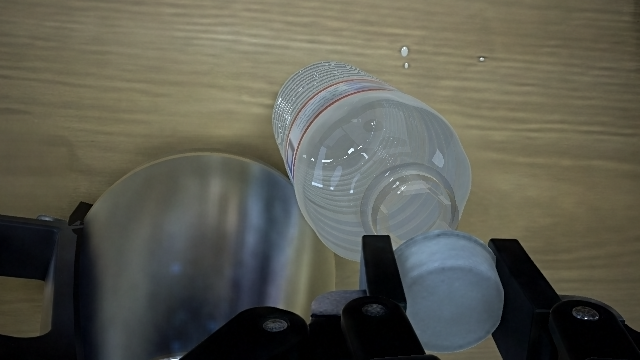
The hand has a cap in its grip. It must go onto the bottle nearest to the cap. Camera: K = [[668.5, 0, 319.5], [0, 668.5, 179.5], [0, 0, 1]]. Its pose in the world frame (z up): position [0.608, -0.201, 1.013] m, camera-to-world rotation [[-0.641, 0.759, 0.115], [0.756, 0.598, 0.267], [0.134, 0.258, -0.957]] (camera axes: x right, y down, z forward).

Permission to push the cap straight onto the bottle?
No. Tilt the cap's rear end 7.4° to the right and 12.7° toward the top of the picture, pivoting on its leading end. Shift the cap 5.0 mm to the right and 2.3 mm toward the top of the picture. Then slide it straight on.
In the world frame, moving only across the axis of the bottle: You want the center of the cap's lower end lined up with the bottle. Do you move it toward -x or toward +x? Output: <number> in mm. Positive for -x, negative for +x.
5.0
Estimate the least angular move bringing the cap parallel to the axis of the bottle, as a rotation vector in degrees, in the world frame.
[3, -15, 0]
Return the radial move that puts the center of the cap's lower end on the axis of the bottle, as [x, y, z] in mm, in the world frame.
[-5.0, 2.3, 0.0]
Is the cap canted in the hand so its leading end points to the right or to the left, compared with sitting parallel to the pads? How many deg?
0.4° left
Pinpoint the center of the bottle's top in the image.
[418, 221]
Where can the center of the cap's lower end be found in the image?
[439, 279]
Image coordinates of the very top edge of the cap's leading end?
[444, 229]
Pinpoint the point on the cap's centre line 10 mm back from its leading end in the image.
[446, 305]
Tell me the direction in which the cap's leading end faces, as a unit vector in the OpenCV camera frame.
[0.00, -0.47, 0.88]
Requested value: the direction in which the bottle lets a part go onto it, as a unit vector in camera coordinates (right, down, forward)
[-0.13, -0.26, 0.96]
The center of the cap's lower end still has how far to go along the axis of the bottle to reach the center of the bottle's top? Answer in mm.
36.6 mm
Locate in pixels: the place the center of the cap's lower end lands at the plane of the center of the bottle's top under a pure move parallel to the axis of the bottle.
[401, 229]
